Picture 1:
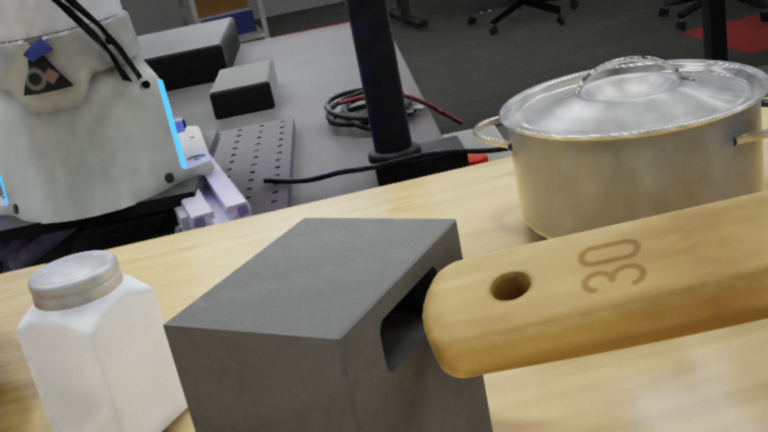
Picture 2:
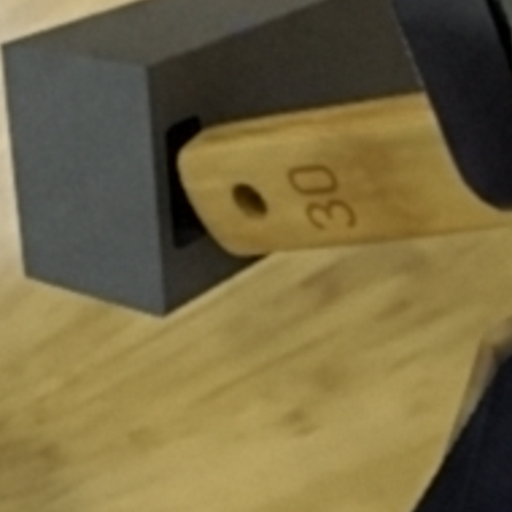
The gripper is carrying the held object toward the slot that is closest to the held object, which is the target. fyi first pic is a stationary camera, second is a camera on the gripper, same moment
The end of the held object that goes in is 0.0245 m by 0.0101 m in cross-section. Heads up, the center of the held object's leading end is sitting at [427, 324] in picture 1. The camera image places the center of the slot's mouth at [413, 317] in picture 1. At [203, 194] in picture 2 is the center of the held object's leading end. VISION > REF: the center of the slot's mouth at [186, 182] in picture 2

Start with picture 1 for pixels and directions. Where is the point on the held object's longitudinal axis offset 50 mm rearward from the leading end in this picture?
[702, 270]
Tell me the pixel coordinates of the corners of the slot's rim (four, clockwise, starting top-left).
[435, 263], [444, 311], [389, 377], [377, 324]
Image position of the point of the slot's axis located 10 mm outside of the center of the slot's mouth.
[461, 320]
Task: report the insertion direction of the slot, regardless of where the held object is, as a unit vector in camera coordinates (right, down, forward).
[-0.87, -0.01, 0.49]
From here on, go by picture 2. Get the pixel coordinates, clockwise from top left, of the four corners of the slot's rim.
[164, 127], [200, 112], [208, 234], [173, 252]
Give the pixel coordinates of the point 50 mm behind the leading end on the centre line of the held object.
[401, 167]
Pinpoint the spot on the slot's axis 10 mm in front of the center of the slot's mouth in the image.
[228, 191]
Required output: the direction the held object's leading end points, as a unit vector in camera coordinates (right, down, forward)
[-0.69, 0.21, 0.69]
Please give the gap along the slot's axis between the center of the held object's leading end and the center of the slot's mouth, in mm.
3.8 mm
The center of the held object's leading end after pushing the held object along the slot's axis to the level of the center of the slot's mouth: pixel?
[188, 191]
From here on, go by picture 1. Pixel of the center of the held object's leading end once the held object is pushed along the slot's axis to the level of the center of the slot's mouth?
[409, 322]
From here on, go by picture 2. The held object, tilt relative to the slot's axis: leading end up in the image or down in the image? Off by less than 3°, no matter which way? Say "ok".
Down
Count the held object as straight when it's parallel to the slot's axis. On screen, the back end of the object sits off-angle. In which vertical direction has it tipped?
Up
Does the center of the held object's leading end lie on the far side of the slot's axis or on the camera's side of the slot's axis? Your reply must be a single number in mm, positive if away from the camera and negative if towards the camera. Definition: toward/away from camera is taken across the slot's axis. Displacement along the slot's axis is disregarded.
0.9
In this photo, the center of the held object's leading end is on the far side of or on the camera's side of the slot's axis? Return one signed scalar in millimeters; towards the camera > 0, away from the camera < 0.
-0.9
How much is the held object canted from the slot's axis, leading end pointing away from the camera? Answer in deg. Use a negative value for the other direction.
13.7
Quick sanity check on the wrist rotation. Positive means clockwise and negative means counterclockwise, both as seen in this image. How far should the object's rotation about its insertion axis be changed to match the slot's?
14.5°
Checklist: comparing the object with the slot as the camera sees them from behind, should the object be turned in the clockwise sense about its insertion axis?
Yes
